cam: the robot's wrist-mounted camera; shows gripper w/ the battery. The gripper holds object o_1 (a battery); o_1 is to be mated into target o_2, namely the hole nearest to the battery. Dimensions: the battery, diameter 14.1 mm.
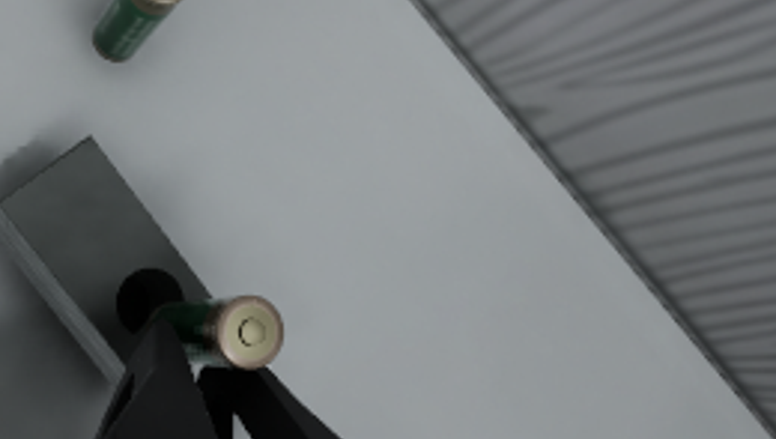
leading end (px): (172, 331)
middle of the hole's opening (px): (150, 303)
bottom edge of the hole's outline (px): (151, 338)
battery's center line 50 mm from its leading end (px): (253, 332)
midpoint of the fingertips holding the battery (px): (185, 347)
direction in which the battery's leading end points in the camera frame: [-0.37, 0.13, 0.92]

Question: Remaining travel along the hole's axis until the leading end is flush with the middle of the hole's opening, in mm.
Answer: Hard to tell from this far: probably 0 to 6 mm. A closer look would settle it.
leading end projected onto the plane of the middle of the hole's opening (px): (171, 331)

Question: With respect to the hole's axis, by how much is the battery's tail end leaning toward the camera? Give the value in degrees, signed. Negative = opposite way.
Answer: -0.2

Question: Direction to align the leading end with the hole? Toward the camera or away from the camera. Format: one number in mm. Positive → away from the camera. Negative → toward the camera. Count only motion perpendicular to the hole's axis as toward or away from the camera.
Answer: -5.2

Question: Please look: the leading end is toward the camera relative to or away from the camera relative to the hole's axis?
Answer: away
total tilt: 0.3°
